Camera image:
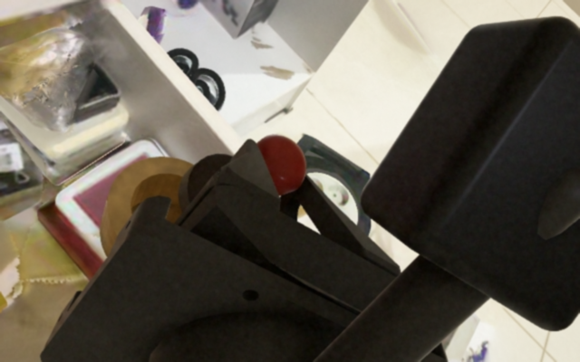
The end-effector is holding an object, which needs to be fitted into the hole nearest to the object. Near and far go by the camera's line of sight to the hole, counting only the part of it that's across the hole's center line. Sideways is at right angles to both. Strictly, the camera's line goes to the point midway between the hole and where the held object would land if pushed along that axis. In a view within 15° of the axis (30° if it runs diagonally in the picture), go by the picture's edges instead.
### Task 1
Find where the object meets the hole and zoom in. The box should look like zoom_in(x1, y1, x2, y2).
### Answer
zoom_in(40, 50, 350, 360)
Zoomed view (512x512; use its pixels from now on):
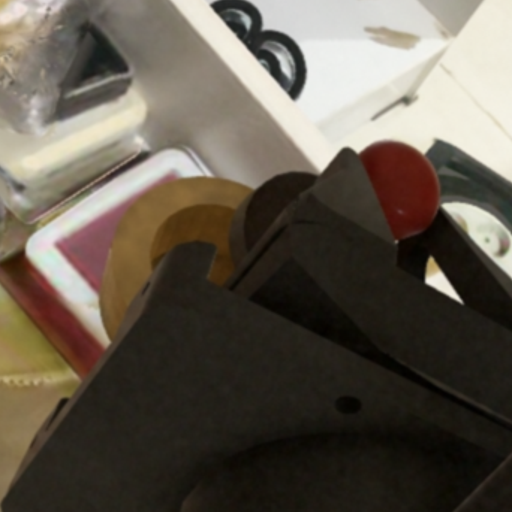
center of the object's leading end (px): (290, 246)
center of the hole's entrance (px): (216, 258)
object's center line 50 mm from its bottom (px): (370, 202)
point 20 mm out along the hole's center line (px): (229, 233)
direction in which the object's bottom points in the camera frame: [-0.58, 0.28, 0.77]
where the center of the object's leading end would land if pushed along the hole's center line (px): (257, 293)
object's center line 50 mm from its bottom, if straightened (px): (345, 166)
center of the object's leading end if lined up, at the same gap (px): (243, 206)
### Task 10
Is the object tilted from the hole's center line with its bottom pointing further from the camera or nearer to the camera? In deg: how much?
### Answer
further, 6.2°
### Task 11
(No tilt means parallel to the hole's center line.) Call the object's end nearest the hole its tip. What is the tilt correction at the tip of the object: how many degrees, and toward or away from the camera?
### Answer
6.2° toward the camera
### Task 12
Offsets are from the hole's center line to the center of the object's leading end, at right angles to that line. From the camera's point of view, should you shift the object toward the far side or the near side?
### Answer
The far side
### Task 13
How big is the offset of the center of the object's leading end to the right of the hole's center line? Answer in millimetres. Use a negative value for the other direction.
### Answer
19.9
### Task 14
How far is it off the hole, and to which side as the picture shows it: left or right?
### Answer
19.9 mm to the right
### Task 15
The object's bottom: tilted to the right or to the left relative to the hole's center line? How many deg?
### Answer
left, 12.7°
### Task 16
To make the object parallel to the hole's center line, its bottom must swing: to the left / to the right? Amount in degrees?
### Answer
right, 12.7°
